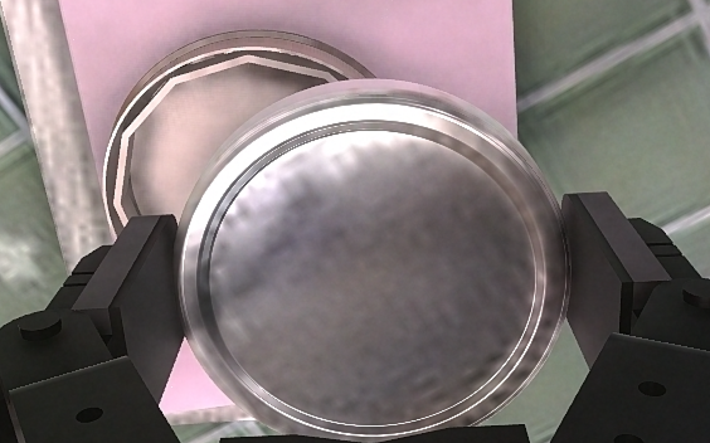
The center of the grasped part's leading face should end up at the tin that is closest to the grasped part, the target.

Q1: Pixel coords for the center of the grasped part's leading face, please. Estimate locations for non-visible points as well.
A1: x=371, y=265

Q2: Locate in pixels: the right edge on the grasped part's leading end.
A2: x=559, y=284

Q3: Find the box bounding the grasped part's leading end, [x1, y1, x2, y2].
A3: [180, 78, 561, 427]

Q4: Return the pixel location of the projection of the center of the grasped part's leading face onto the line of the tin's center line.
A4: x=245, y=267

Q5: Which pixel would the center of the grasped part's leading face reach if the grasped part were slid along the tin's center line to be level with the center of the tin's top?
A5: x=368, y=199

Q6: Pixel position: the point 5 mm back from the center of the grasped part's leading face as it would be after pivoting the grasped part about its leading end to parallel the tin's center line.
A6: x=371, y=280

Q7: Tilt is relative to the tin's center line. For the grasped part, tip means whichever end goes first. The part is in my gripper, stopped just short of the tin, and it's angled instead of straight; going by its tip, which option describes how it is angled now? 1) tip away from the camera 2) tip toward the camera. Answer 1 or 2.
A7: 1

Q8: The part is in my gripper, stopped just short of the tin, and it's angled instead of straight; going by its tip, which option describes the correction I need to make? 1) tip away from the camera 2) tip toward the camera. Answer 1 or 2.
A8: 2

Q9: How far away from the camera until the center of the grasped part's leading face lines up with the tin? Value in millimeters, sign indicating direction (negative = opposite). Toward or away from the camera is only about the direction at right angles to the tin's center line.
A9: 2.5

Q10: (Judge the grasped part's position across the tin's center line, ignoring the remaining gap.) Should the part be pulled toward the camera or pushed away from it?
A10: pushed

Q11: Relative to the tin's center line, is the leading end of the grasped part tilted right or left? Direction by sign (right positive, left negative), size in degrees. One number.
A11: 1

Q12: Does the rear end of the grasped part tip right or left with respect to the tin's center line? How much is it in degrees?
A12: left, 1°
